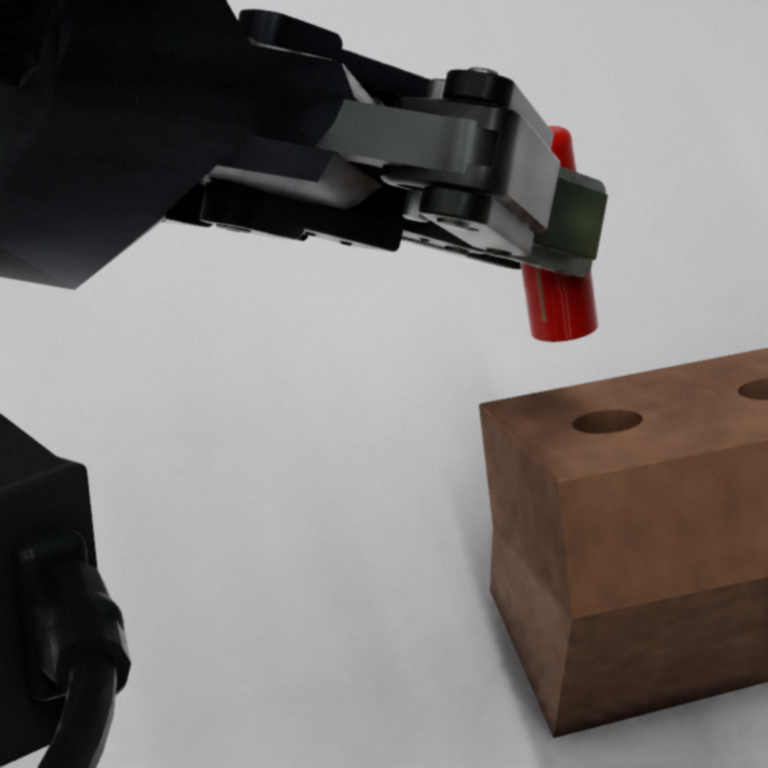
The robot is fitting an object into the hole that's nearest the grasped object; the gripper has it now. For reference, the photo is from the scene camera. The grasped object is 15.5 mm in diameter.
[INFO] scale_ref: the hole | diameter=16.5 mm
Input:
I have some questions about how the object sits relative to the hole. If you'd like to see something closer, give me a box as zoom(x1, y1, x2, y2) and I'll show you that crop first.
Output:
zoom(430, 230, 690, 490)
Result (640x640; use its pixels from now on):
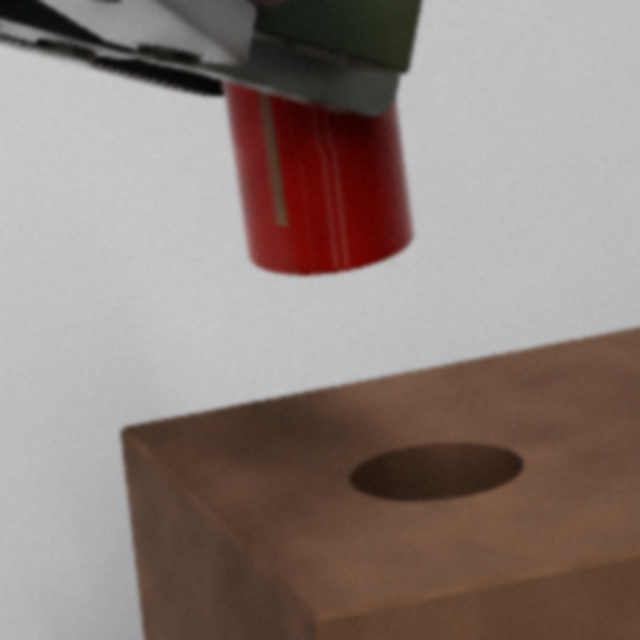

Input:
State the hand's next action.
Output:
Tilt the object's back end 2.2 deg right and 2.7 deg farther from the camera, pivoting on its leading end. Move the object 8 mm right and 8 mm farther from the camera. Then guide it straight in.

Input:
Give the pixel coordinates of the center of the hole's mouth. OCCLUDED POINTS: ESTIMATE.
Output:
[435, 471]

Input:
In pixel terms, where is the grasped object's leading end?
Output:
[331, 247]

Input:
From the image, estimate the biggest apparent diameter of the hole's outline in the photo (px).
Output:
174

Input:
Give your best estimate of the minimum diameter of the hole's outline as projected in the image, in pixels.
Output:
56

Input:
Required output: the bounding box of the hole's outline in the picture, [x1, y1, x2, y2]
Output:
[349, 442, 523, 501]

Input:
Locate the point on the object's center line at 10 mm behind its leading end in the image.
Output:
[317, 144]

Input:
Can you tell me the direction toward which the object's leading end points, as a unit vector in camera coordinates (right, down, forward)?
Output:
[0.17, 0.93, 0.33]

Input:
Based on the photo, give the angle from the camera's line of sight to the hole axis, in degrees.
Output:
71.1

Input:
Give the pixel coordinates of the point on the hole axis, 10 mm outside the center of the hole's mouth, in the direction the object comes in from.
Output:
[426, 371]

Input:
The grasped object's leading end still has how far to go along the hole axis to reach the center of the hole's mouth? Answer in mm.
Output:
25 mm

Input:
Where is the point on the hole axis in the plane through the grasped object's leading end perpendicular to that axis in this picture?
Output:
[411, 216]

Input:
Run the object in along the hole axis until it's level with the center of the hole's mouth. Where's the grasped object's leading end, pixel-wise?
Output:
[357, 505]

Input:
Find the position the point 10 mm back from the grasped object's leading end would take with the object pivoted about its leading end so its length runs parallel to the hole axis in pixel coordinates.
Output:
[321, 142]
